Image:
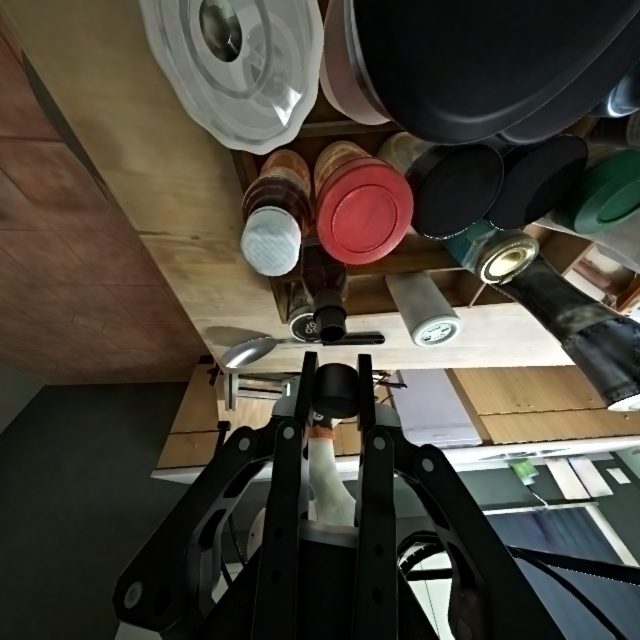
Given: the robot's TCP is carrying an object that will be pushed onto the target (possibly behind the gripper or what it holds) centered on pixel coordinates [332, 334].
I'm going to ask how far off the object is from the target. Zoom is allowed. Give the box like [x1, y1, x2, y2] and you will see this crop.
[260, 310, 390, 440]
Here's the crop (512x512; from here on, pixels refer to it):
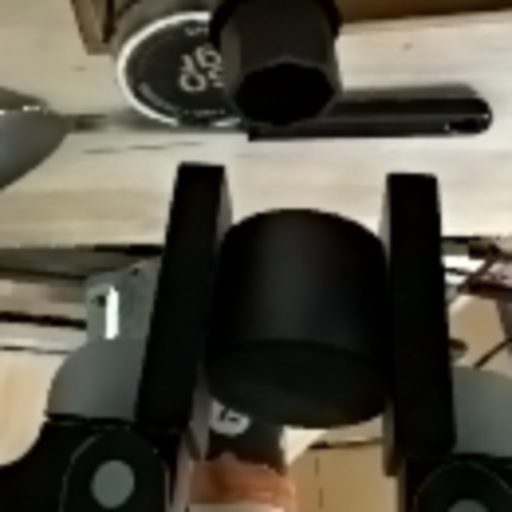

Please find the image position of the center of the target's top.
[284, 95]

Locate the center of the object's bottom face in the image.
[303, 258]

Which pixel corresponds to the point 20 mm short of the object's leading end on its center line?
[295, 389]

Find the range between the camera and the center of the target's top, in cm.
14.4 cm

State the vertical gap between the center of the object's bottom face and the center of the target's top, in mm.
32.2 mm

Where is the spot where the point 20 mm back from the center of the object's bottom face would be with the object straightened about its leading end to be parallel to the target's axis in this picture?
[320, 394]

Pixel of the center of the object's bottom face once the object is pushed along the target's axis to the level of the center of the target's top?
[283, 93]

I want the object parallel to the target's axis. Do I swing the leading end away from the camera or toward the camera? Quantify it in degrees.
toward, 5°

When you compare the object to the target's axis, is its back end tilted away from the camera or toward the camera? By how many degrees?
toward, 5°

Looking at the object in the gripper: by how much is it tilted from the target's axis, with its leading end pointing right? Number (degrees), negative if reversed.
9

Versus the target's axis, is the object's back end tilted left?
yes
